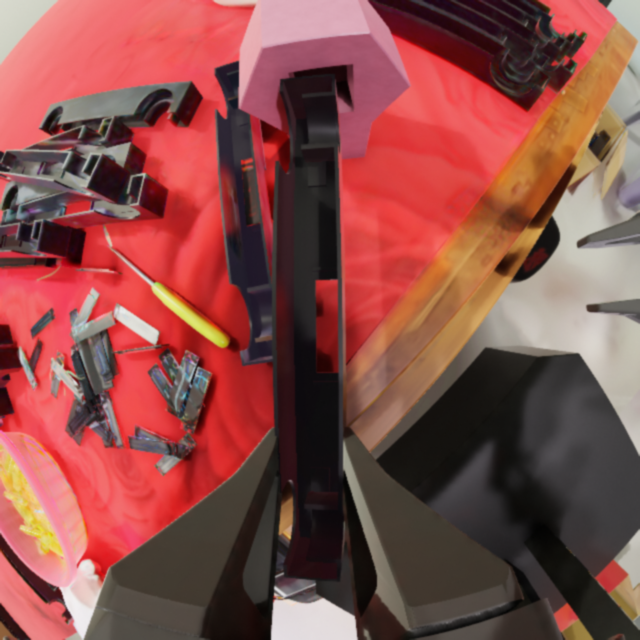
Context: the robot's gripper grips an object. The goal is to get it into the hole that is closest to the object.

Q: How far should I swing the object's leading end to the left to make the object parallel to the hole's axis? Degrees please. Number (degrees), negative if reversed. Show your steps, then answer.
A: Leading end at (312, 98)
50 mm back along its center line: (312, 199)
If it were straight, that would be at (326, 199)
The difference has a component of 13.3 px to the left
At about 2.73 px/mm, that's 13.3 / 2.73 = 4.9 mm
Its tail end leans asin(4.9 / 50) = 6° that way, so its leading end points to the right
Answer: 6
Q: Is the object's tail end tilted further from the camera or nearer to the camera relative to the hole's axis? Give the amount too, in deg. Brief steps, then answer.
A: Leading end at (312, 98)
50 mm back along its center line: (312, 199)
If it were straight, that would be at (326, 199)
The difference has a component of 1.1 px nearer to the camera
At about 1.05 px/mm, that's 1.1 / 1.05 = 1.0 mm
Its tail end leans asin(1.0 / 50) = 1° that way, so its leading end points further from the camera
Answer: nearer, 1°
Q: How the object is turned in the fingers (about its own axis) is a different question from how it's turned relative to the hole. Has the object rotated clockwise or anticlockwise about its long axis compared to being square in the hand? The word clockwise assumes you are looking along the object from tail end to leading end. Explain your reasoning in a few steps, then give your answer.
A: Across its leading end, its midline runs from (287, 100) to (337, 96)
Square in the fingers, that would run from (287, 98) to (337, 98)
So it's rolled about 8° anticlockwise
Answer: anticlockwise
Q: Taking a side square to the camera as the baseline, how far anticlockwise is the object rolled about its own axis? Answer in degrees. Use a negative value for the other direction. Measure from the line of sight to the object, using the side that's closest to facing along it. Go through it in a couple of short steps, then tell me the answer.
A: Across its leading end, its midline runs from (287, 100) to (337, 96)
Square to the camera, that would run from (287, 98) to (337, 98)
So it's rolled about 8° anticlockwise
Answer: 8
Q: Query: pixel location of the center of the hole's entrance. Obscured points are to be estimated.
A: (324, 93)
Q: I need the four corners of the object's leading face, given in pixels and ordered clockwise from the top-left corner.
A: (280, 79), (334, 73), (339, 115), (294, 119)
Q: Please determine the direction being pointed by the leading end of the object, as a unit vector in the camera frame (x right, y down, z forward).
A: [-0.01, -1.00, 0.03]
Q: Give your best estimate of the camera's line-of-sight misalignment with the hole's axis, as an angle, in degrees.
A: 48°
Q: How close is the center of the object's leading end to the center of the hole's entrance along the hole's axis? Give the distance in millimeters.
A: 2.7 mm
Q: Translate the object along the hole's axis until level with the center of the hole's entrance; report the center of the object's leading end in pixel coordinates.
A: (311, 93)
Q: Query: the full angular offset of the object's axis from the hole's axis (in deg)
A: 6°
